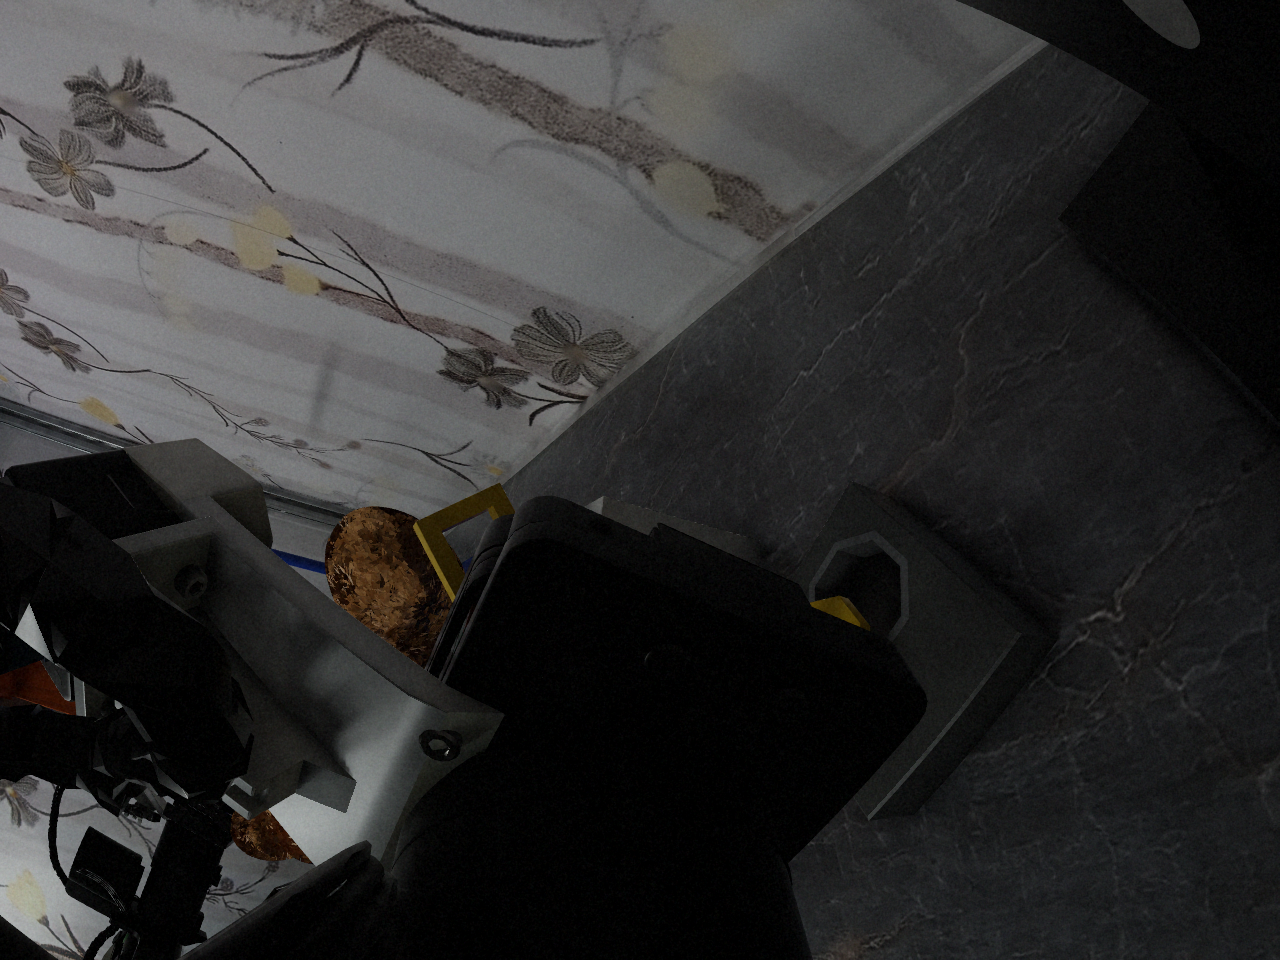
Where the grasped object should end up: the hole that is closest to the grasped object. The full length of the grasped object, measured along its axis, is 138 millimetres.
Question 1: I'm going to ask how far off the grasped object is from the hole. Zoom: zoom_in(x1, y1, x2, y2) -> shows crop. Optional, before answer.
zoom_in(620, 440, 1010, 830)
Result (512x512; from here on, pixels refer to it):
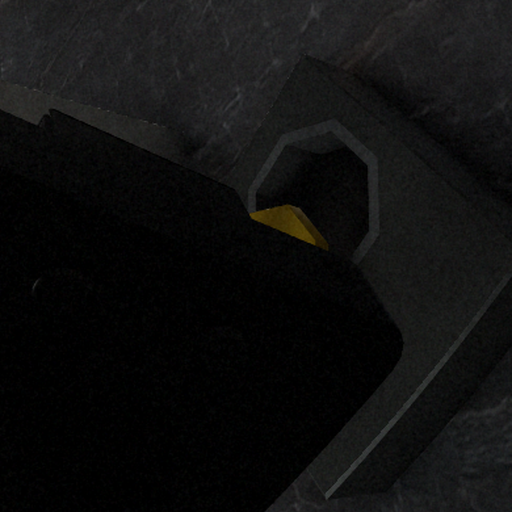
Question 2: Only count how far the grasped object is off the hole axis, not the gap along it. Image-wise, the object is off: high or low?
Low
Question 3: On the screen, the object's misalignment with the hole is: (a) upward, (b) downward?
(b) downward
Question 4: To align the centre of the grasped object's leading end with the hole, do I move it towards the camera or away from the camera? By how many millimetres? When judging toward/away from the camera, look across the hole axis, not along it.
towards, 1.8 mm
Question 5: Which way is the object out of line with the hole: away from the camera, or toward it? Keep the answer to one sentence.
It is out of line away from the camera.
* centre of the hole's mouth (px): [308, 210]
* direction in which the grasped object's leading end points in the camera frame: [0.86, 0.35, 0.36]
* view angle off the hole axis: 43°
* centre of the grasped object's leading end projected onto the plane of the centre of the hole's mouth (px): [288, 286]
